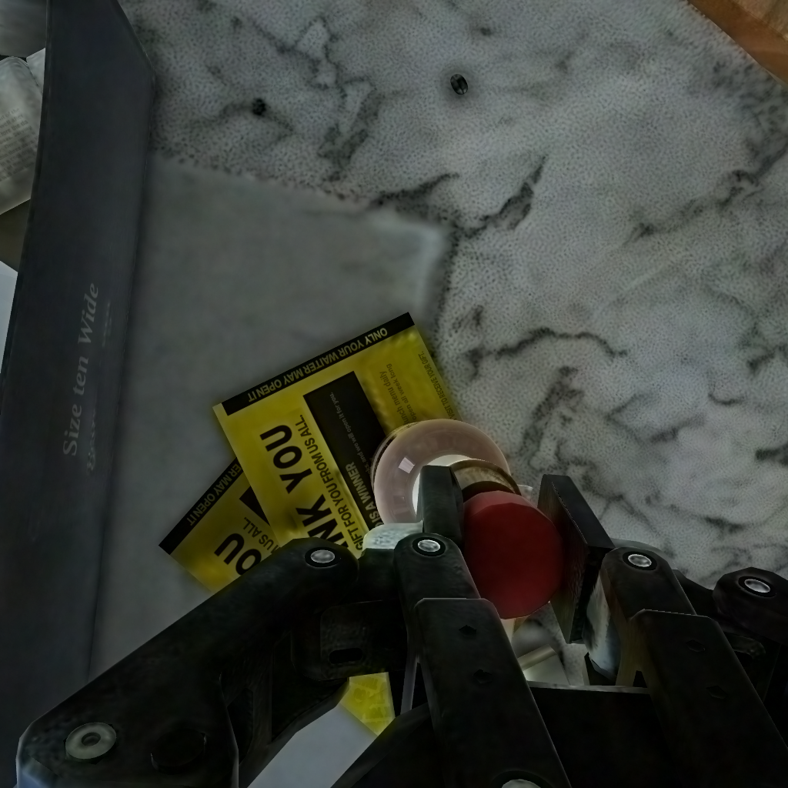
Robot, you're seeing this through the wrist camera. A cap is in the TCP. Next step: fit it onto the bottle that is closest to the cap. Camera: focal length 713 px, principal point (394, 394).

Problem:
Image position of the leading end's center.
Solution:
(495, 542)
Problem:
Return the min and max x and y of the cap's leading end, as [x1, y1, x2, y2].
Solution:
[443, 490, 547, 594]
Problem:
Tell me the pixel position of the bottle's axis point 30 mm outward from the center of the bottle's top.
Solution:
(515, 540)
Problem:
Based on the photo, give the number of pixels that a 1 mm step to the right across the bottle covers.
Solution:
4.3
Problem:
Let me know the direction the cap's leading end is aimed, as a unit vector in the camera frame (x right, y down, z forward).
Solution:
[-0.03, -0.06, 1.00]
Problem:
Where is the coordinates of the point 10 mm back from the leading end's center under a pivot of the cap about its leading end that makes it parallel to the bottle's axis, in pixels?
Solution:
(505, 550)
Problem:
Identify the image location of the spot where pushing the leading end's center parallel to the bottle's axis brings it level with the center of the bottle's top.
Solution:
(491, 539)
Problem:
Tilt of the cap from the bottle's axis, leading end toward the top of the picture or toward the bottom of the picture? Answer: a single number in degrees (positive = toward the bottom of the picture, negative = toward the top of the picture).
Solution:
-6.3
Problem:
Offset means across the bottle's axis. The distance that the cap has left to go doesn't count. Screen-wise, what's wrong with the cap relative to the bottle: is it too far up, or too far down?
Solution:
It's too far down on the screen.
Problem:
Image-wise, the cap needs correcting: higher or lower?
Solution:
Higher
